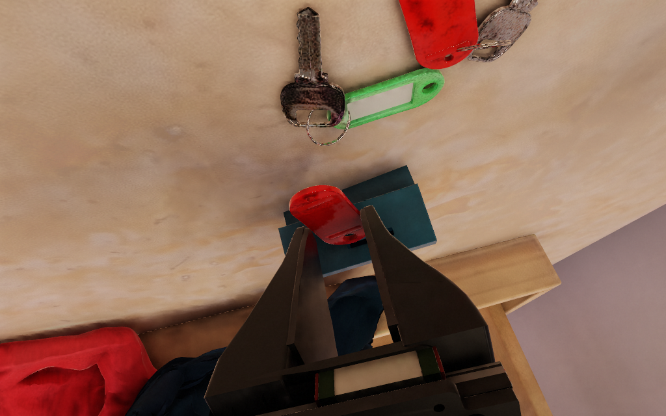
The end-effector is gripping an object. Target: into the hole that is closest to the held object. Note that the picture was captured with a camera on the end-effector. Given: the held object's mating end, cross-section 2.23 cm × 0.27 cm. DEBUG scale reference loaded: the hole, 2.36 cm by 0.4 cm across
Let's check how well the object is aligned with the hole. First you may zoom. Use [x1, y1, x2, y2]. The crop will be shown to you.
[240, 160, 400, 320]
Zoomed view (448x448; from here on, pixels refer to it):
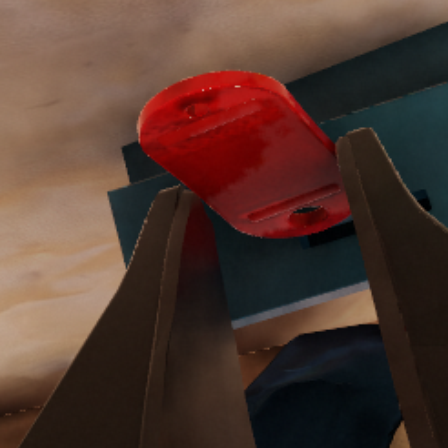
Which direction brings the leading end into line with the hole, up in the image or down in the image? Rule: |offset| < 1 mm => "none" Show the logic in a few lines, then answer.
Leading end at (321, 224), hole at (363, 219)
Gap along the axis ≈ 9.4 mm
Pushed straight in, it lands at (330, 229)
Its miss has a component of 9.5 px down in the image
Scale that way ≈ 5.74 px/mm
Offset = 9.5 / 5.74 = 1.7 mm
Answer: up
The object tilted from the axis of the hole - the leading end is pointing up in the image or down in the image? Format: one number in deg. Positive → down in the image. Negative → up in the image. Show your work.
Leading end at (321, 224)
30 mm back along its center line: (243, 148)
If it were straight, that would be at (287, 201)
The difference has a component of 56.2 px up in the image
At about 6.92 px/mm, that's 56.2 / 6.92 = 8.1 mm
Its tail end leans asin(8.1 / 30) = 16° that way, so its leading end points down in the image
Answer: 16
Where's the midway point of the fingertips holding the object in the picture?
(292, 235)
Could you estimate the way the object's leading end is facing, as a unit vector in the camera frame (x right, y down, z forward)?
[0.42, 0.43, 0.80]
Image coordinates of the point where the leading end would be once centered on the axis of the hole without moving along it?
(356, 213)
